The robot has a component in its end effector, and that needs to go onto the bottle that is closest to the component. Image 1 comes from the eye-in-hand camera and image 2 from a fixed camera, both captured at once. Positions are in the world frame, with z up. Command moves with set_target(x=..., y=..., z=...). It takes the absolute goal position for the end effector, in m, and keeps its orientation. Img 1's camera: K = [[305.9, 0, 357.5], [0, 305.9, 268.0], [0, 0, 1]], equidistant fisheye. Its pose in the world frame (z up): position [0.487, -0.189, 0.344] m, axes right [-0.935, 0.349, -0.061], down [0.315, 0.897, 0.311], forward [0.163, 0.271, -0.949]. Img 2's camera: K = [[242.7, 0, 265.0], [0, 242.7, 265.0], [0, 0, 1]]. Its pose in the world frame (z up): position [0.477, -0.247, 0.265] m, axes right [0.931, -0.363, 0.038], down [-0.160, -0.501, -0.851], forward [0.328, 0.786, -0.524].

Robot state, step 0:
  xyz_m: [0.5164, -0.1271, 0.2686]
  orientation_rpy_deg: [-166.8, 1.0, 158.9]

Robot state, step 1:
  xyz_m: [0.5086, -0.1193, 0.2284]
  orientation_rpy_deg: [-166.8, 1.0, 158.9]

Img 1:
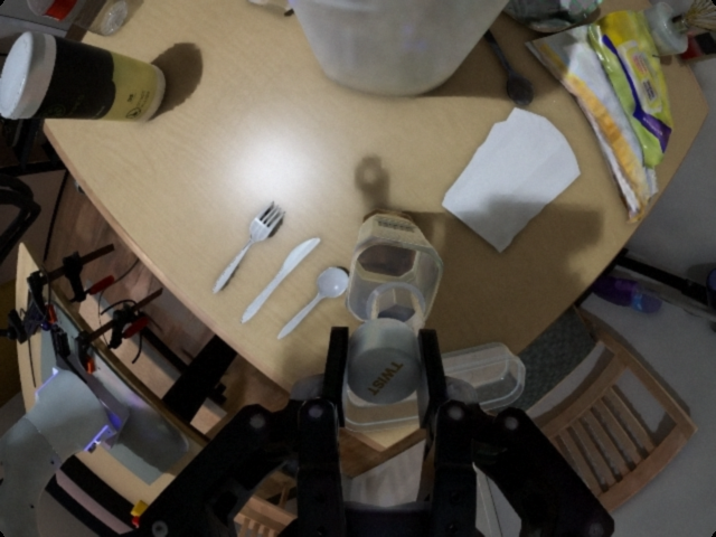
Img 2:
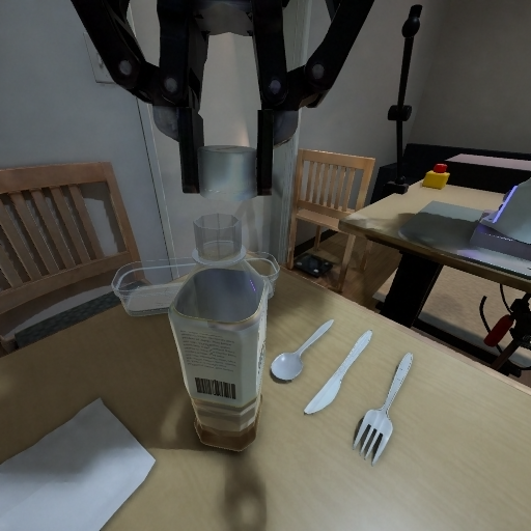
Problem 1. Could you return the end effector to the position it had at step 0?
set_target(x=0.5164, y=-0.1271, z=0.2686)
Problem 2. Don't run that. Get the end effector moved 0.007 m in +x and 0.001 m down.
set_target(x=0.5156, y=-0.1193, z=0.2274)
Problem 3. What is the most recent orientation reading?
[-166.8, 1.0, 158.9]
